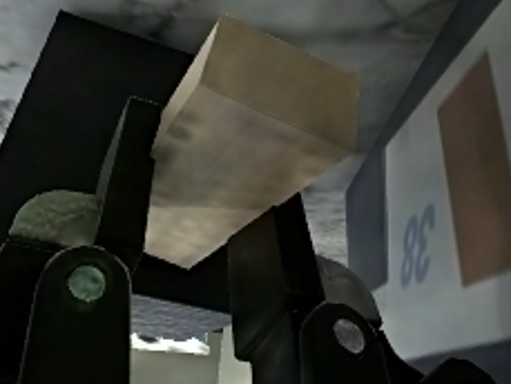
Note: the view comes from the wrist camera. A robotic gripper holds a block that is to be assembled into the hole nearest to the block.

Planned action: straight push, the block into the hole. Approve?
No. Twist the block 8° counterclockwise, as seen from its tail end. Then slide it straight in.
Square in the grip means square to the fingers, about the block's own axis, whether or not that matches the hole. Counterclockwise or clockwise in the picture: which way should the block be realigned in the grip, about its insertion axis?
counterclockwise
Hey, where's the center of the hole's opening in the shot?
[148, 232]
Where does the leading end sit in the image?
[153, 225]
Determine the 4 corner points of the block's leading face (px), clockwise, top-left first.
[119, 182], [203, 217], [188, 270], [97, 234]
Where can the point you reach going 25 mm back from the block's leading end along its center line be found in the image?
[182, 193]
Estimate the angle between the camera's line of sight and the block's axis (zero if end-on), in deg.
22°
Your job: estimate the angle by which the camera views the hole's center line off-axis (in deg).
21°
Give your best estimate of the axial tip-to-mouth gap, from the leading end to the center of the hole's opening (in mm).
5.0 mm
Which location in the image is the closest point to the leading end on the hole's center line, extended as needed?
[153, 227]
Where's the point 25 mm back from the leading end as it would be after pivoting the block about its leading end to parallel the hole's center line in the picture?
[182, 193]
